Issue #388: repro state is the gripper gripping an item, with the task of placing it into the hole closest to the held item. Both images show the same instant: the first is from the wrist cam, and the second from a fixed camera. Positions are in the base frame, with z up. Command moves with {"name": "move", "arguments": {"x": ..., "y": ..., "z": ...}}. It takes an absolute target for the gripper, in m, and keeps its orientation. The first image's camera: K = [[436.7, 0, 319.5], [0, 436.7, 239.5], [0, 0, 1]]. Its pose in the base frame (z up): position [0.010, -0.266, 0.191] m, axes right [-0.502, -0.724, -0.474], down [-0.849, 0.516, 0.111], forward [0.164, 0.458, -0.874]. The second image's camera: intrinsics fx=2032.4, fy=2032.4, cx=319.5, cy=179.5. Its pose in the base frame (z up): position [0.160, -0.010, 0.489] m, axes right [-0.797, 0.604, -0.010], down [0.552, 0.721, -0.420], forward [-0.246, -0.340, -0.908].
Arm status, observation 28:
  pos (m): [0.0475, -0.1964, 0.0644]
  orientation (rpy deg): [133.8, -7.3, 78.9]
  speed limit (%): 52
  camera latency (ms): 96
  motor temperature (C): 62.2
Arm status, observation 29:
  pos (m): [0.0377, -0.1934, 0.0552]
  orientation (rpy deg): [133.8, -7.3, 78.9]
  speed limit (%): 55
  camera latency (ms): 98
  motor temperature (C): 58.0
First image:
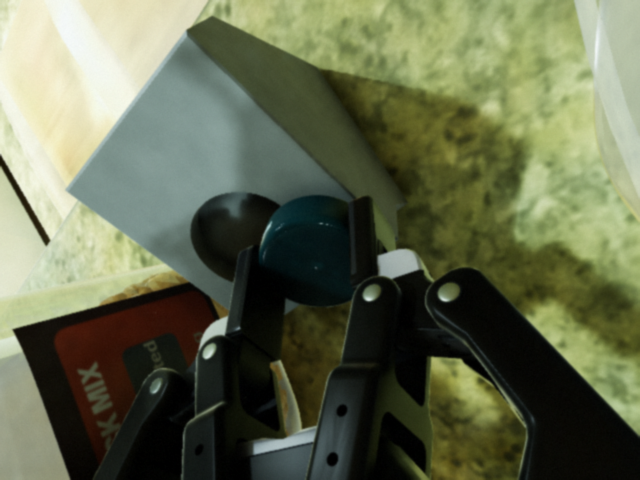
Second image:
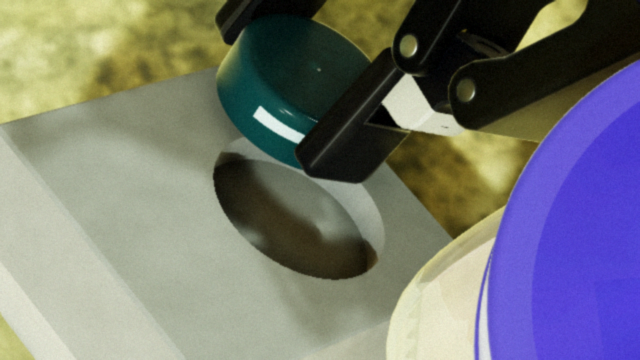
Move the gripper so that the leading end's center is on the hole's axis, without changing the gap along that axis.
{"name": "move", "arguments": {"x": 0.0508, "y": -0.1697, "z": 0.0643}}
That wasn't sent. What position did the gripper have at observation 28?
[0.0475, -0.1964, 0.0644]
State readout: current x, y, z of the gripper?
[0.0377, -0.1934, 0.0552]
